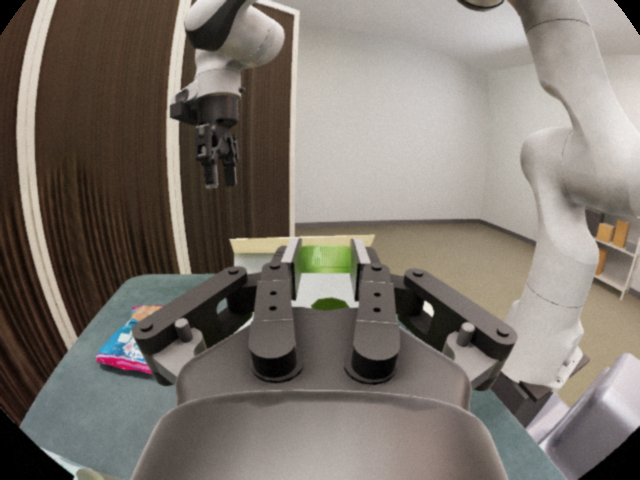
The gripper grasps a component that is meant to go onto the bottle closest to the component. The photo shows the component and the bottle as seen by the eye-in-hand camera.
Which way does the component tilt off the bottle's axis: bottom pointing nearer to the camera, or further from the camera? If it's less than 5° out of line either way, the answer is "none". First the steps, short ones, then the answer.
Bottom at (325, 273)
10 mm back along its center line: (325, 256)
If it were straight, that would be at (326, 257)
The difference has a component of 2.7 px further from the camera
At about 0.64 px/mm, that's 2.7 / 0.64 = 4.2 mm
Its rear end leans asin(4.2 / 10) = 25° that way, so its bottom points nearer to the camera
So: Nearer

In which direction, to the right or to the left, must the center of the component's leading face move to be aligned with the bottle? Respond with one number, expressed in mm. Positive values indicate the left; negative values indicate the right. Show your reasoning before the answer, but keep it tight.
Bottom at (325, 273), bottle at (330, 307)
Gap along the axis ≈ 23.8 mm
Pushed straight on, it lands at (324, 306)
Its miss has a component of 6.1 px to the left
Scale that way ≈ 1.59 px/mm
Offset = 6.1 / 1.59 = 3.8 mm
So: -3.8

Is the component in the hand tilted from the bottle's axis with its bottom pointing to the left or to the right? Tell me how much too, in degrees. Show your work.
Bottom at (325, 273)
10 mm back along its center line: (325, 256)
If it were straight, that would be at (326, 257)
The difference has a component of 0.6 px to the left
At about 1.71 px/mm, that's 0.6 / 1.71 = 0.4 mm
Its rear end leans asin(0.4 / 10) = 2° that way, so its bottom points to the right
So: 2° right

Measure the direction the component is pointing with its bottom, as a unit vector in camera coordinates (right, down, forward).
[-0.01, 0.99, -0.11]

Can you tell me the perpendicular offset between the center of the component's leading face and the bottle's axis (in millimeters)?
3.8
